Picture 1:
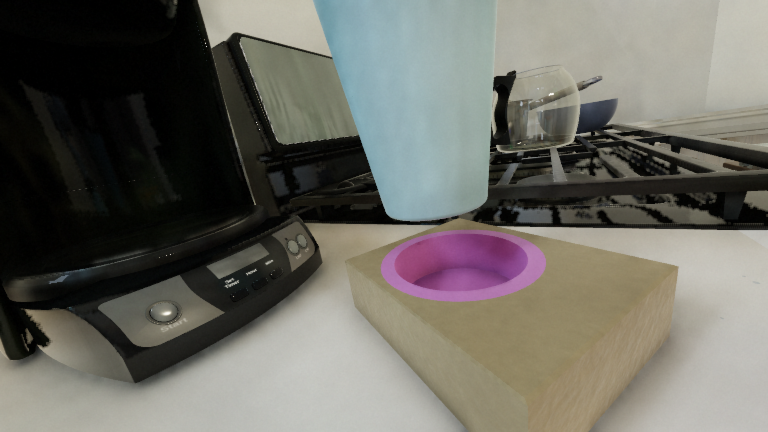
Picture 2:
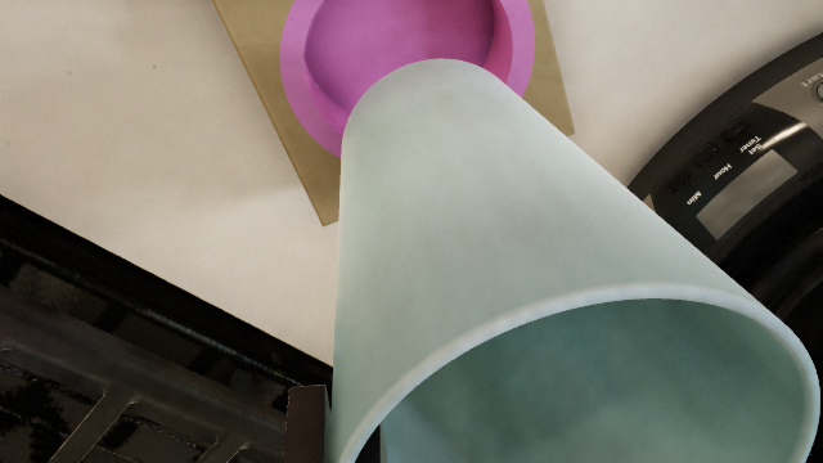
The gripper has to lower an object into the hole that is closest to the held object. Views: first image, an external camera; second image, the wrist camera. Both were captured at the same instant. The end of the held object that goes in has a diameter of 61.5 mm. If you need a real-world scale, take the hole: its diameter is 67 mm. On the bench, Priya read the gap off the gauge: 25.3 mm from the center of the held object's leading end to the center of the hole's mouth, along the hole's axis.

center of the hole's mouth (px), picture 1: [456, 256]
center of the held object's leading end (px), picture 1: [435, 206]
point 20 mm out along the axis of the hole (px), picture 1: [453, 220]
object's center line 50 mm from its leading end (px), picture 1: [421, 112]
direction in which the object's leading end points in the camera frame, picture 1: [0.19, 0.95, 0.26]
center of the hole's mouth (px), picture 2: [410, 61]
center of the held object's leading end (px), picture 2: [432, 142]
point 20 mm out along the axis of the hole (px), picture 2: [420, 87]
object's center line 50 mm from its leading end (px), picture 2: [471, 234]
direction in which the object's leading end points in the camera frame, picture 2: [-0.18, -0.56, 0.81]
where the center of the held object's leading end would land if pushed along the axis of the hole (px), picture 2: [418, 106]
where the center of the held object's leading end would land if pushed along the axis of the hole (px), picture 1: [440, 247]
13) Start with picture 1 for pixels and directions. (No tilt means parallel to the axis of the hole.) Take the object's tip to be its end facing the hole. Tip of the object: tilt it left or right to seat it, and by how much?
Left by 2°
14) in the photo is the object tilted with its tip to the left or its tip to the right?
right
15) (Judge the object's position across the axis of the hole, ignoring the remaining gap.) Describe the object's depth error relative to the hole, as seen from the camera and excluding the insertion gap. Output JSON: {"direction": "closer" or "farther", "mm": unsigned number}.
{"direction": "farther", "mm": 13.8}
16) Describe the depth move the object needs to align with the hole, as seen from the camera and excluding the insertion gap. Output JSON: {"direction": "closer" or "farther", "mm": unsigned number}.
{"direction": "closer", "mm": 13.8}
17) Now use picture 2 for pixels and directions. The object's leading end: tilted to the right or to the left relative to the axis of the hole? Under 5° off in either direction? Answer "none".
none
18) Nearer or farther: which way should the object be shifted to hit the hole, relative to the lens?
Nearer
